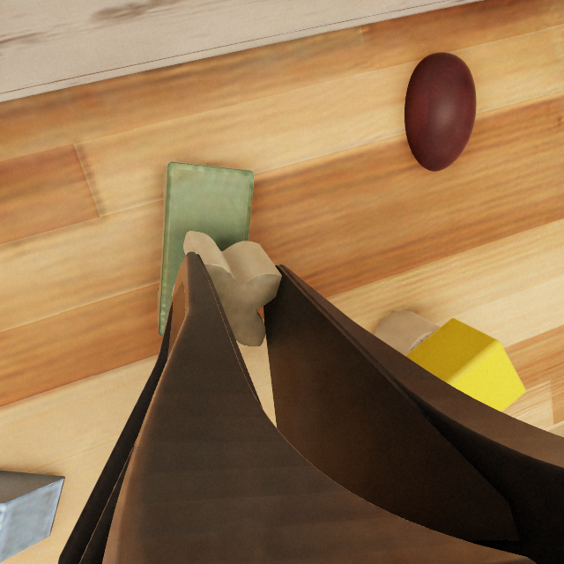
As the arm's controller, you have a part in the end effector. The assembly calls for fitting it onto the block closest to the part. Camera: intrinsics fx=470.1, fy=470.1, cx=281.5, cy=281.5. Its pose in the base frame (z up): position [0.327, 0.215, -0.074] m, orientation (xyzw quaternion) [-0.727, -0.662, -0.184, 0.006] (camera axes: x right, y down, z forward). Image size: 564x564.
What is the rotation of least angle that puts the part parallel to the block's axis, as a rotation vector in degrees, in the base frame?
[2, -13, 0]
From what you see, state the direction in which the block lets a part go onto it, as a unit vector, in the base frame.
[0.00, 0.00, -1.00]
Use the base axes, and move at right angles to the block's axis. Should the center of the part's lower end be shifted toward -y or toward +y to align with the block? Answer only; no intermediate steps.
-y
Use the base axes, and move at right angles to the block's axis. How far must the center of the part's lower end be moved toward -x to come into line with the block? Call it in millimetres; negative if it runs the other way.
2.2
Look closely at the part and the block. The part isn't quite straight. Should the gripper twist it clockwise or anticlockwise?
anticlockwise
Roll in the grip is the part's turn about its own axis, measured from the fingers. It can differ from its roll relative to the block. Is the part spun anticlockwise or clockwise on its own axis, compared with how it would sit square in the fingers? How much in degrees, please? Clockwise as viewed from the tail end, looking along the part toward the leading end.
clockwise, 1.3°
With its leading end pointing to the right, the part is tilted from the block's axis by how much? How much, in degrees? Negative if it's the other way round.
-2.4
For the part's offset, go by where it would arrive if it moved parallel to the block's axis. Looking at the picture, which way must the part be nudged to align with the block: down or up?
Up
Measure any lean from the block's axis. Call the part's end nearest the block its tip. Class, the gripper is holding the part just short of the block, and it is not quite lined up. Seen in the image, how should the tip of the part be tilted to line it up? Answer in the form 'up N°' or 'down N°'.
down 12.4°
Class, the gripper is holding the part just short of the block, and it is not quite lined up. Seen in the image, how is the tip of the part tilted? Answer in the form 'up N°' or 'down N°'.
up 12.4°
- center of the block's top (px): (206, 255)
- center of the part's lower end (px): (215, 270)
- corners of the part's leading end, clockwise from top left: (186, 229), (261, 242), (241, 307), (170, 299)
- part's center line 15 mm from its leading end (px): (225, 291)
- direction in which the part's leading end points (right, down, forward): [-0.31, -0.43, 0.85]
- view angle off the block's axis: 12.6°
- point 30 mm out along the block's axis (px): (219, 274)
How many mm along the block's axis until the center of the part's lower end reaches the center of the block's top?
Unclear when looking along the axis: roughly 6 to 24 mm. A look from the side would help.
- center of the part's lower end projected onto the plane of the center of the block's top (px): (209, 261)
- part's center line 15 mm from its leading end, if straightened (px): (223, 281)
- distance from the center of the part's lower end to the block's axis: 2.3 mm
